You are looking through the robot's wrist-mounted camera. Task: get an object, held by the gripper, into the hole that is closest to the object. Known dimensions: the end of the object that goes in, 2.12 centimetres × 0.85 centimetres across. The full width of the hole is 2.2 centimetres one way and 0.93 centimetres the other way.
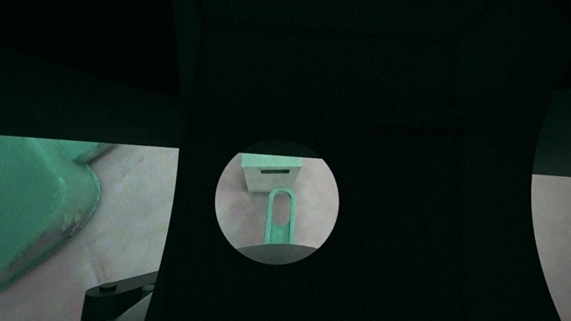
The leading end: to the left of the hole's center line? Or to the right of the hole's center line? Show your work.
Leading end at (282,187), hole at (275,171)
Gap along the axis ≈ 10.1 mm
Pushed straight in, it lands at (282,175)
Its miss has a component of 6.8 px to the right
Scale that way ≈ 1.29 px/mm
Offset = 6.8 / 1.29 = 5.3 mm
So: right

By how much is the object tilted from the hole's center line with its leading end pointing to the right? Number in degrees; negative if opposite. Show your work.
Leading end at (282,187)
30 mm back along its center line: (279,227)
If it were straight, that would be at (283,227)
The difference has a component of 4.1 px to the left
At about 1.36 px/mm, that's 4.1 / 1.36 = 3.0 mm
Its back end leans asin(3.0 / 30) = 6° that way, so its leading end points to the right
So: 6

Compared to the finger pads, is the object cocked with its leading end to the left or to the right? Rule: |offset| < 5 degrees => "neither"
neither

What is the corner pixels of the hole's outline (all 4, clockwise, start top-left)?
(260,169), (290,169), (289,173), (260,173)

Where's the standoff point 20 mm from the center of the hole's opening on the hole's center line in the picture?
(275,197)

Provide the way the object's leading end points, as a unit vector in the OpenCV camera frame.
[0.06, -0.93, 0.35]

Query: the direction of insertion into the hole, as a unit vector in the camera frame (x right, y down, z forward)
[-0.04, -0.93, 0.35]

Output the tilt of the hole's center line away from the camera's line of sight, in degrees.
72

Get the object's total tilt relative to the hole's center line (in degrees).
6
